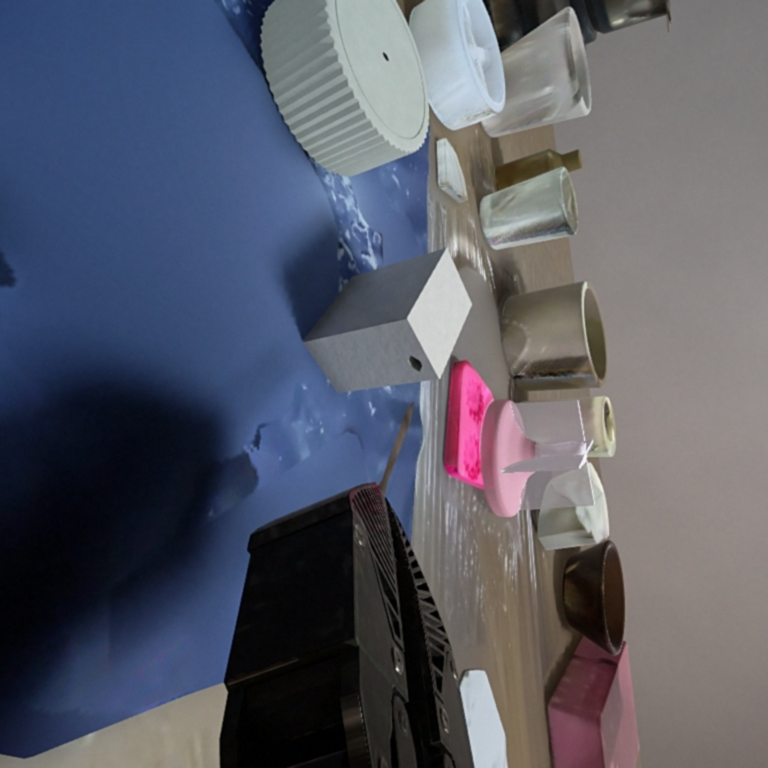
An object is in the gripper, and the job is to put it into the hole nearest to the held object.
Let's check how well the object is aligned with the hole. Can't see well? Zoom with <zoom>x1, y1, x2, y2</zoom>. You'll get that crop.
<zoom>320, 330, 450, 460</zoom>
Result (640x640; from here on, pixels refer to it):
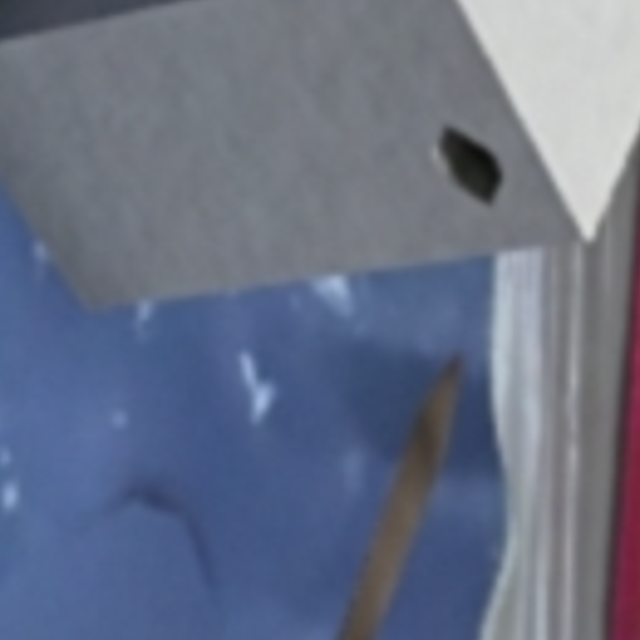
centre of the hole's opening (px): (468, 166)
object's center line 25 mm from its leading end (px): (385, 563)

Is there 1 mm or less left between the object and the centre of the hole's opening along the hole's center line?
no
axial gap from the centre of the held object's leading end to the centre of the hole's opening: 17.0 mm
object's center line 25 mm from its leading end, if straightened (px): (355, 582)
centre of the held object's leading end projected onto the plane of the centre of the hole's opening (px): (521, 223)

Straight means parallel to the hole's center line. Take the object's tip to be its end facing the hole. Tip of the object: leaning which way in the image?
Left

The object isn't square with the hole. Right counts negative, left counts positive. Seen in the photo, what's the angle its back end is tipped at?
-3°

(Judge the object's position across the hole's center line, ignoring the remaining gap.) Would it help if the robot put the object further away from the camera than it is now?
No

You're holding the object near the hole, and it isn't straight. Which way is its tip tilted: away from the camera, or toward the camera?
away

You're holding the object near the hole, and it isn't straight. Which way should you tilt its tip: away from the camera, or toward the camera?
toward
